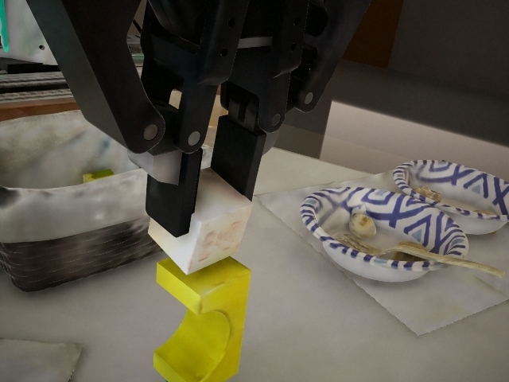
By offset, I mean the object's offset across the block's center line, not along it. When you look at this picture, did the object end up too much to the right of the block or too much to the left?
left
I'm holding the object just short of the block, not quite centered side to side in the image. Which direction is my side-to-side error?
Leftward.
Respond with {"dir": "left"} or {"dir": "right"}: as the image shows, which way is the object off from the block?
{"dir": "left"}
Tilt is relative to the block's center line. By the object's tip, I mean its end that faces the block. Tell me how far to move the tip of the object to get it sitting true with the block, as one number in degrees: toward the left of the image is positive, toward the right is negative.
-9°
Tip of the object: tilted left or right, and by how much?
Left by 9°
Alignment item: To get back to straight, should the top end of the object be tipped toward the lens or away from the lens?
The top end should be tipped 10° away from the lens.
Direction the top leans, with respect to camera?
Toward the camera.
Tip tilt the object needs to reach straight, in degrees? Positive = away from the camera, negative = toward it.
-10°
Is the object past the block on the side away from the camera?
Yes
